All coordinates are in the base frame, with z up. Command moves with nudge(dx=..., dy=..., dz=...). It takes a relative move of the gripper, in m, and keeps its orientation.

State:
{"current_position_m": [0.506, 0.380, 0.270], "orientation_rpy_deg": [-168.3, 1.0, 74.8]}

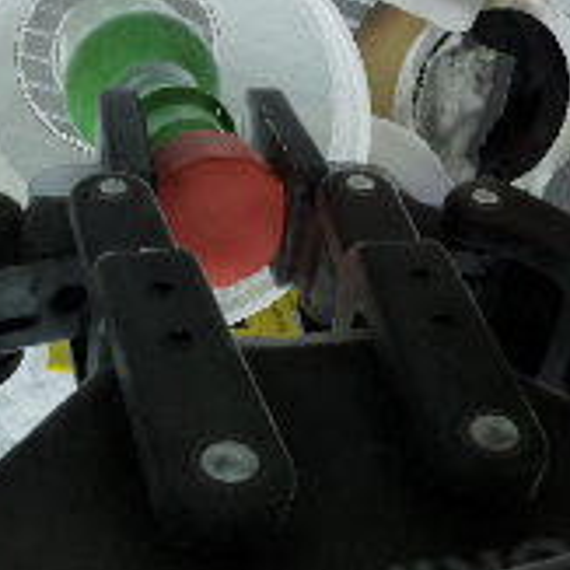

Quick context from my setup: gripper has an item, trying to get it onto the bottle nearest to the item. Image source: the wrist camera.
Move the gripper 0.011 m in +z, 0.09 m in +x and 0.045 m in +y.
nudge(dx=0.090, dy=0.045, dz=0.011)
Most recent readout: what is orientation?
[-168.3, 1.0, 74.8]
